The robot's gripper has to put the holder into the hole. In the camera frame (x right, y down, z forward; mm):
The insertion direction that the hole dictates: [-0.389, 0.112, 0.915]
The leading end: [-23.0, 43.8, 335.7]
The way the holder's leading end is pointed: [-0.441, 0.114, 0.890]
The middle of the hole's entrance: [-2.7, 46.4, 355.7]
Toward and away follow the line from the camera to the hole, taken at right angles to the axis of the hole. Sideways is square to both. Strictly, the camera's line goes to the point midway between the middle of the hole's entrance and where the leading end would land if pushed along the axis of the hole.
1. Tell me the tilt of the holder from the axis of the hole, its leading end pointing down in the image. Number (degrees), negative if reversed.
0.4
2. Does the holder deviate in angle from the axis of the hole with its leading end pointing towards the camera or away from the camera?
towards
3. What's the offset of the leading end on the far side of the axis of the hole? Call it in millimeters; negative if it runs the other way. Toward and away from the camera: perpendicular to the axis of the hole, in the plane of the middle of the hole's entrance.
-27
